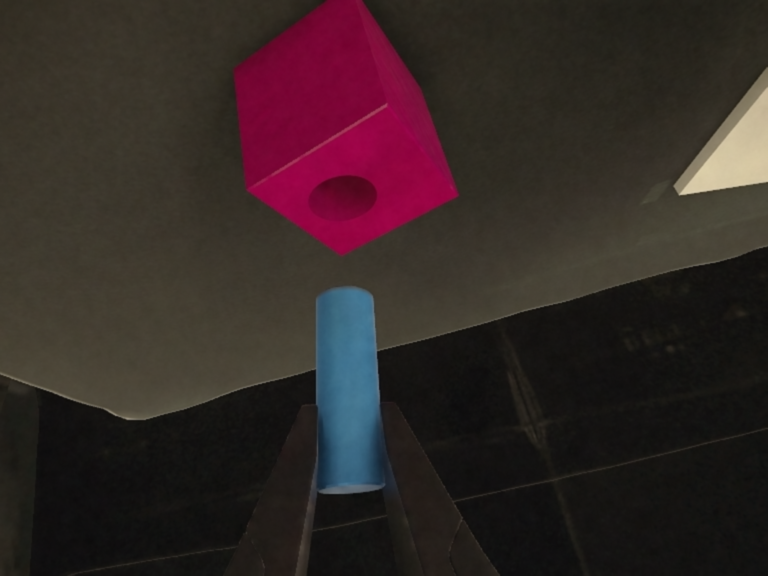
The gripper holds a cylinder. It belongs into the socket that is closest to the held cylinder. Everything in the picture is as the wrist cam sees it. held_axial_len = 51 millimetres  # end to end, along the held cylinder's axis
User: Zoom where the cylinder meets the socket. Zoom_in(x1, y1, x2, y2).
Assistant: zoom_in(150, 116, 610, 576)
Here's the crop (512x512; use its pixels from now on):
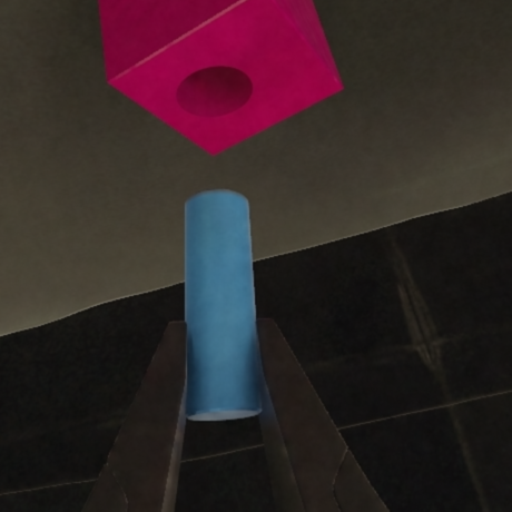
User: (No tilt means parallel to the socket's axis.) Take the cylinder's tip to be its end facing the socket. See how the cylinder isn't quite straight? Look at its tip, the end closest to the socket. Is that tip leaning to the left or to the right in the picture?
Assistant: Right
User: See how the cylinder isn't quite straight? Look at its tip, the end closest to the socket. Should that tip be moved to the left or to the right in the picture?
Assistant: Left
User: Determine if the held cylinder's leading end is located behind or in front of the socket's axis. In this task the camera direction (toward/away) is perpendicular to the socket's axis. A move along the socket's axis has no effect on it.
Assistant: Behind
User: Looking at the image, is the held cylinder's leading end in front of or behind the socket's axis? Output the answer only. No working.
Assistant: Behind
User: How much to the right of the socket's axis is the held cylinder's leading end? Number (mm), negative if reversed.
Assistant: -5.3
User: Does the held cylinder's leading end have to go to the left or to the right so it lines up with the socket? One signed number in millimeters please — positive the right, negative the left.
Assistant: 5.3
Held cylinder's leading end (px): (216, 202)
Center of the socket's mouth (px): (215, 93)
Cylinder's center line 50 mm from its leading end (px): (224, 411)
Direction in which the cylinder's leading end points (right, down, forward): [-0.07, -0.88, 0.47]
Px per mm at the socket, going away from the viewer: 2.4
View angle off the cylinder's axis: 62.9°
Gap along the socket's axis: 28.9 mm
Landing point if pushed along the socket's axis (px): (198, 111)
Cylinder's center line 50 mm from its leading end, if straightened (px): (257, 406)
